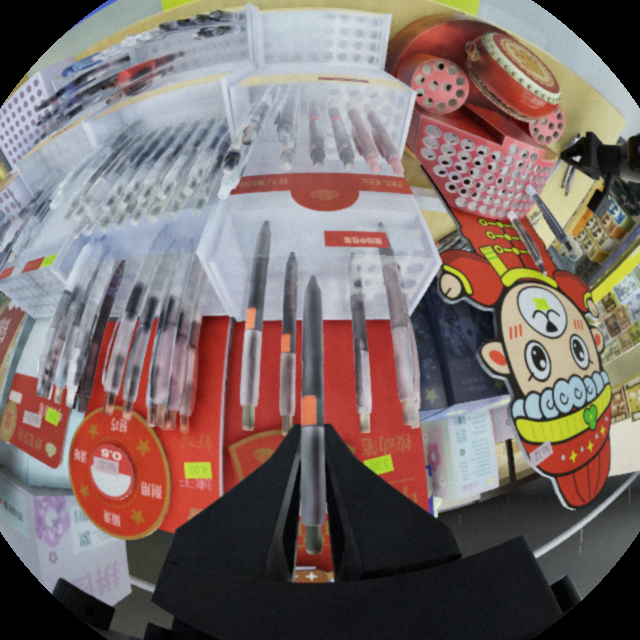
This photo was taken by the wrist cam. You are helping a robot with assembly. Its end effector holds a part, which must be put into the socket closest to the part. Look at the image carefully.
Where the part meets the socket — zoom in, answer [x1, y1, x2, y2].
[240, 220, 340, 320]
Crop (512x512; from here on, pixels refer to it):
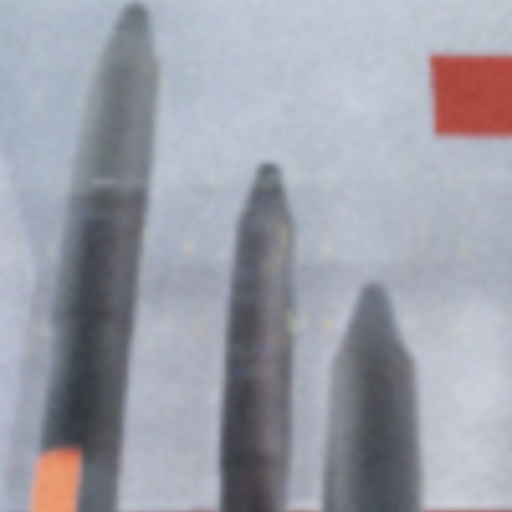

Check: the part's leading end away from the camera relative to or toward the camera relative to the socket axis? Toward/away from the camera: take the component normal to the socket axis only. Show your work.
Leading end at x=373, y=289, socket at x=373, y=245
Gap along the axis ≈ 9.1 mm
Pushed straight in, it lands at x=372, y=232
Its miss has a component of 13.5 px toward the camera
Scale that way ≈ 5.29 px/mm
Offset = 13.5 / 5.29 = 2.6 mm
Answer: toward

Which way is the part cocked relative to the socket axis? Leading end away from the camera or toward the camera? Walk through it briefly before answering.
If it were straight, the part would be seen about 51° from end-on
It's seen about 44° from end-on
Its back end leans 51 - 44 = 7° toward the camera, so its leading end points away from the camera
Answer: away

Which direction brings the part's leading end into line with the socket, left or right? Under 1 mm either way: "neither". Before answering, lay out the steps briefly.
Leading end at x=373, y=289, socket at x=373, y=245
Gap along the axis ≈ 9.1 mm
Pushed straight in, it lands at x=372, y=232
Its miss has a component of 1.3 px left
Scale that way ≈ 8.1 px/mm
Offset = 1.3 / 8.1 = 0.2 mm
Answer: neither
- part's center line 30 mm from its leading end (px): x=372, y=489
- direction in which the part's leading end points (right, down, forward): [-0.01, -0.80, 0.59]
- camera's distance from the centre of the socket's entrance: 16.9 cm
